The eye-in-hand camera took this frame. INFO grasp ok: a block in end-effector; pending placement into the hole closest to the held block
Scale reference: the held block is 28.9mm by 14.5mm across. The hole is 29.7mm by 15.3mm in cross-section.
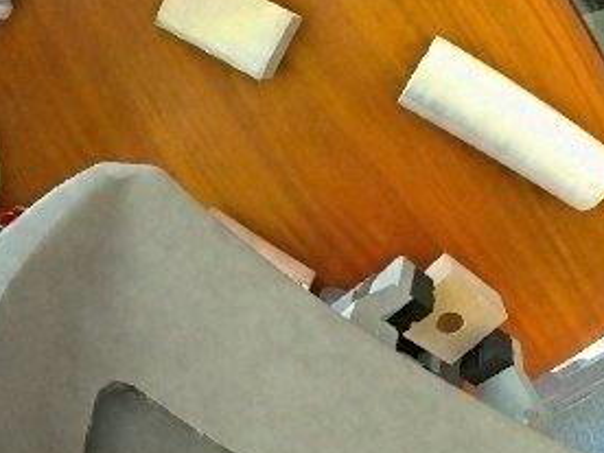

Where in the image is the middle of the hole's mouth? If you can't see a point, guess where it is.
(413, 339)
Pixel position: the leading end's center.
(421, 335)
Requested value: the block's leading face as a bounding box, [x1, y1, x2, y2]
[389, 303, 451, 365]
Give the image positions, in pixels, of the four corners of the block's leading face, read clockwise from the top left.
(391, 303), (447, 341), (451, 365), (389, 327)
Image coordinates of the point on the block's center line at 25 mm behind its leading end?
(468, 292)
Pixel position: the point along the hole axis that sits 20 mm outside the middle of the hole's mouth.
(448, 322)
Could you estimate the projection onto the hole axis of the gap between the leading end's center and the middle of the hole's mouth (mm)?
6.9 mm
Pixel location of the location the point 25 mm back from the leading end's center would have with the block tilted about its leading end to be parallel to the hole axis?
(468, 311)
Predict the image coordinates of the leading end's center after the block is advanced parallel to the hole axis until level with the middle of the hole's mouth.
(409, 340)
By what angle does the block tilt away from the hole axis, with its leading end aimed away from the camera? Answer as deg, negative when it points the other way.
-17
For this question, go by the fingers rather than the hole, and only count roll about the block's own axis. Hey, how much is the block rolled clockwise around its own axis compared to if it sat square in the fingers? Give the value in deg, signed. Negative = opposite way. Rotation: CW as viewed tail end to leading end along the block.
-1
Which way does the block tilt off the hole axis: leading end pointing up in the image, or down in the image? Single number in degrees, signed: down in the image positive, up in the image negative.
13
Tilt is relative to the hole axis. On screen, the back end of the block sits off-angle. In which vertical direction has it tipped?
Up
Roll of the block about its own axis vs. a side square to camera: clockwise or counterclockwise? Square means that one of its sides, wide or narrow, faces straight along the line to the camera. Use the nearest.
Counterclockwise
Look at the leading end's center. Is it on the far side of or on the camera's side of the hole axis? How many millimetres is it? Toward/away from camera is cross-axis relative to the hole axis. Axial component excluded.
Camera's side, 2.2 mm
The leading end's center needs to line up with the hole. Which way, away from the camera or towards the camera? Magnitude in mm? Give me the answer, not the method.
Away, 2.2 mm
